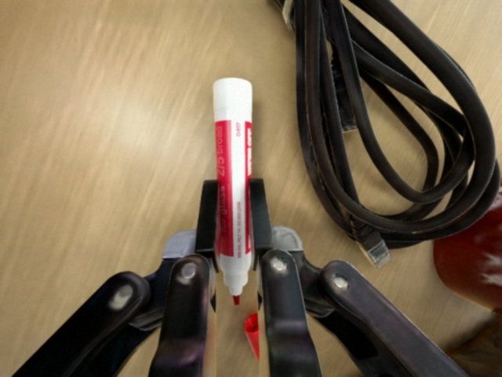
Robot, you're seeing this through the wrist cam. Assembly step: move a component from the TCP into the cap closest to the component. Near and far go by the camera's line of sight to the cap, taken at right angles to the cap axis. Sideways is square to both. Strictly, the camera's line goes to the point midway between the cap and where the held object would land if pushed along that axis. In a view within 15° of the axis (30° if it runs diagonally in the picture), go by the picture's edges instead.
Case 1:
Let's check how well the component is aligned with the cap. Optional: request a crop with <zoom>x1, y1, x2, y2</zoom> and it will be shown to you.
<zoom>170, 197, 350, 377</zoom>
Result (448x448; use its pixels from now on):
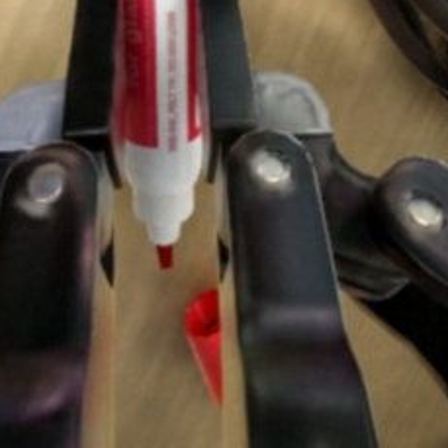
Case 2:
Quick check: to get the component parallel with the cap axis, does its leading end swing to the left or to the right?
Right
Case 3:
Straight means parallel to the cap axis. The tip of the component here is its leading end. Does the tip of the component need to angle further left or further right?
Further right
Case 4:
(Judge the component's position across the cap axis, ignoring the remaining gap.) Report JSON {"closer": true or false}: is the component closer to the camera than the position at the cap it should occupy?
{"closer": true}
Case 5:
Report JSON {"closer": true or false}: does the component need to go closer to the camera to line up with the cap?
{"closer": false}
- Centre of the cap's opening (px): (211, 312)
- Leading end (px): (165, 265)
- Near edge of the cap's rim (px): (221, 330)
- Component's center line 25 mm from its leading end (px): (163, 158)
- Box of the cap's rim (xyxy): [187, 289, 235, 337]
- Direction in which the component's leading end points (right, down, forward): [0.01, 0.99, 0.14]
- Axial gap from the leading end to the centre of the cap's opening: 30.8 mm
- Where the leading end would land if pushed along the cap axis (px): (222, 370)
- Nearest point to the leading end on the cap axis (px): (161, 218)
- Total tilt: 24.1°
